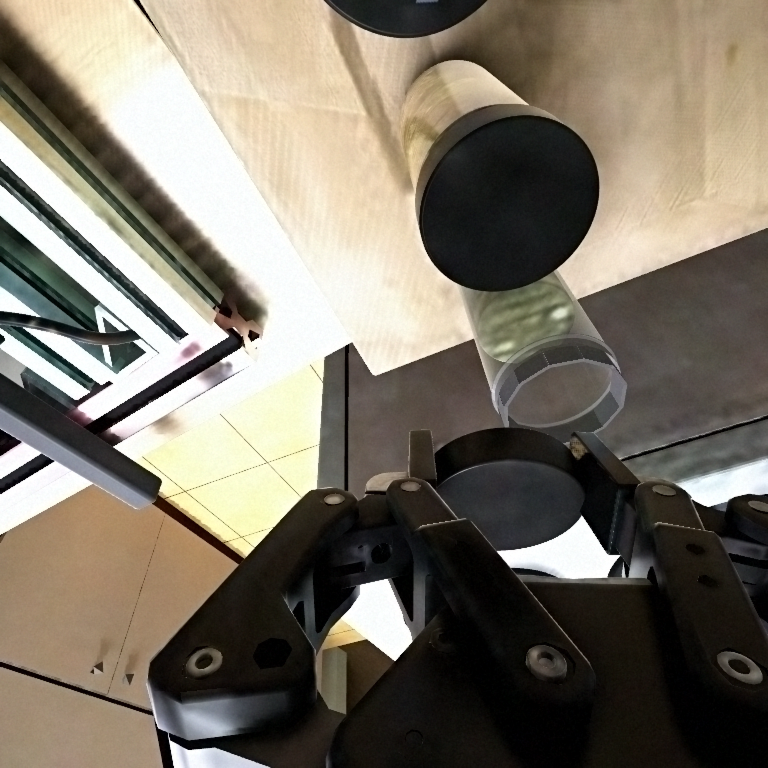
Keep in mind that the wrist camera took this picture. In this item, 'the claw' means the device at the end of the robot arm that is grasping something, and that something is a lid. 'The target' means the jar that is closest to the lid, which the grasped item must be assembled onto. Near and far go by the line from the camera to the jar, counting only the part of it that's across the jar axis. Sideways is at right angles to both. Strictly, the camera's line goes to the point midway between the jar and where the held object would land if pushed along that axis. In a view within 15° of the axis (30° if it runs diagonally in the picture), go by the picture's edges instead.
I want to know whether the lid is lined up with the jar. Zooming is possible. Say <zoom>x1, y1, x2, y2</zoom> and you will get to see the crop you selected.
<zoom>328, 190, 768, 630</zoom>
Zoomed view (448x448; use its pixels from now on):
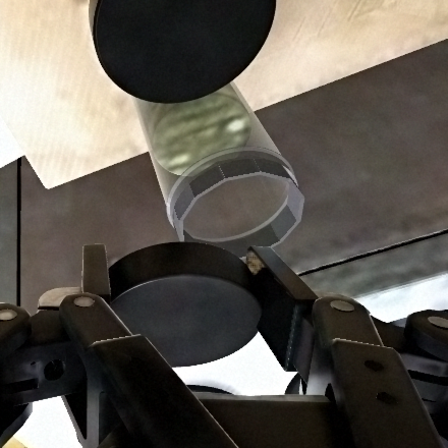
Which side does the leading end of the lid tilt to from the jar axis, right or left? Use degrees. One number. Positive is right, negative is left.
5
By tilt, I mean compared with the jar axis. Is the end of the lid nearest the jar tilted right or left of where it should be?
right
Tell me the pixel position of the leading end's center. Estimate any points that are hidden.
(173, 293)
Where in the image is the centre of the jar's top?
(240, 220)
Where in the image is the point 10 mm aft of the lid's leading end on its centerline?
(177, 319)
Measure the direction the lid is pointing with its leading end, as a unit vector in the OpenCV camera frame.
[0.04, -0.67, 0.74]
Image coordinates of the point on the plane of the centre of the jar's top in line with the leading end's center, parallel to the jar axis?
(158, 241)
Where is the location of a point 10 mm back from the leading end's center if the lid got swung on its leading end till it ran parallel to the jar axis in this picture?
(180, 319)
